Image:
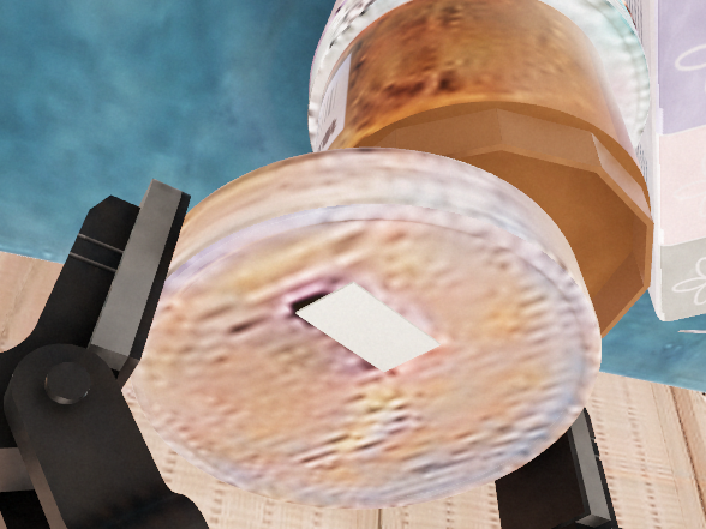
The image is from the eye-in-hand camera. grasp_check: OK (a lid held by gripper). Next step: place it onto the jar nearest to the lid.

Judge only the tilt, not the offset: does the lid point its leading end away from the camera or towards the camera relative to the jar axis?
away
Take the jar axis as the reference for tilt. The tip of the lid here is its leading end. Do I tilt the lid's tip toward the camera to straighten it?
Yes.
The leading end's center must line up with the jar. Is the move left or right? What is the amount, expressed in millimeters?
right, 23.7 mm
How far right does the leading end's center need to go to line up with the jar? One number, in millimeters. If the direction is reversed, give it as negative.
23.7
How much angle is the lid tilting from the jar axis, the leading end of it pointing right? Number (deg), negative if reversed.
-4
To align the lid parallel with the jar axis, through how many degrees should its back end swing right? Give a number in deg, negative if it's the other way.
-4
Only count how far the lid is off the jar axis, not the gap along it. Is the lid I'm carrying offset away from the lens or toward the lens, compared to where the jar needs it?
It's offset toward the lens.
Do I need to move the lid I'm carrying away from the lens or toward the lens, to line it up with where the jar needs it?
I need to move it away from the lens.
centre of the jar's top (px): (477, 282)
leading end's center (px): (364, 332)
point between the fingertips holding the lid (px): (362, 289)
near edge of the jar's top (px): (485, 144)
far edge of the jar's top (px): (471, 376)
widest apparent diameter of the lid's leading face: 437 px
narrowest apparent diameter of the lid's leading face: 307 px
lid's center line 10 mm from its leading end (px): (366, 371)
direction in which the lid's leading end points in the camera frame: [-0.04, -0.67, 0.74]
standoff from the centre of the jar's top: 20.6 mm
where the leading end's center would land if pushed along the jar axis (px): (368, 255)
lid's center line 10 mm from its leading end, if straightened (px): (363, 375)
